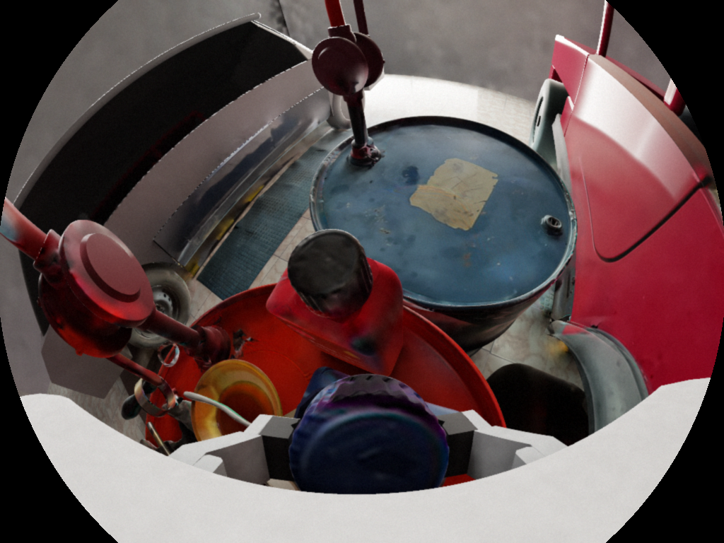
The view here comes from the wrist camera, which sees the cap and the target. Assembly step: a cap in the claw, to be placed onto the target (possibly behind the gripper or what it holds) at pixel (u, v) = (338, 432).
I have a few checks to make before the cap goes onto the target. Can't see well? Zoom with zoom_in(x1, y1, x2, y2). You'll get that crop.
zoom_in(220, 233, 530, 543)
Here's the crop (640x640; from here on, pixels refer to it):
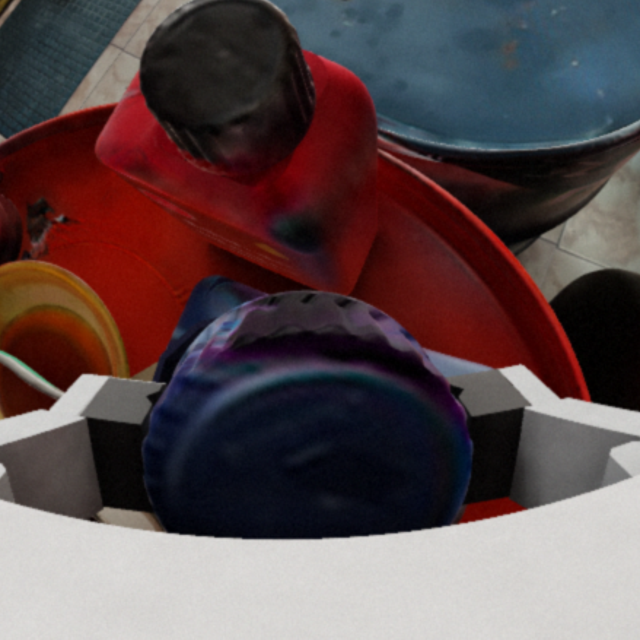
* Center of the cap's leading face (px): [304, 418]
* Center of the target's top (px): [245, 412]
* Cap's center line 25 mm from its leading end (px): [309, 480]
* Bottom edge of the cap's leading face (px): [303, 525]
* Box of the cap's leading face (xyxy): [169, 290, 437, 525]
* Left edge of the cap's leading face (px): [169, 416]
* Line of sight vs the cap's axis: 22 degrees
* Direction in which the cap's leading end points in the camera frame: [0.00, 0.28, 0.96]
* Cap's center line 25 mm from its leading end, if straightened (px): [280, 440]
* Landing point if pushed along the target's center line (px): [310, 412]
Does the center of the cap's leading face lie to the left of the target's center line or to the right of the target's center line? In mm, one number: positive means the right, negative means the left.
12.8
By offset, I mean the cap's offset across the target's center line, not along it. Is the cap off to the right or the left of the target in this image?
The right
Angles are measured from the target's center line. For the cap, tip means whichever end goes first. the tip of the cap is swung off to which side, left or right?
left
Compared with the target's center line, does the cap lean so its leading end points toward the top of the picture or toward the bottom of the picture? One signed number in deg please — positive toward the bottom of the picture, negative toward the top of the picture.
-14
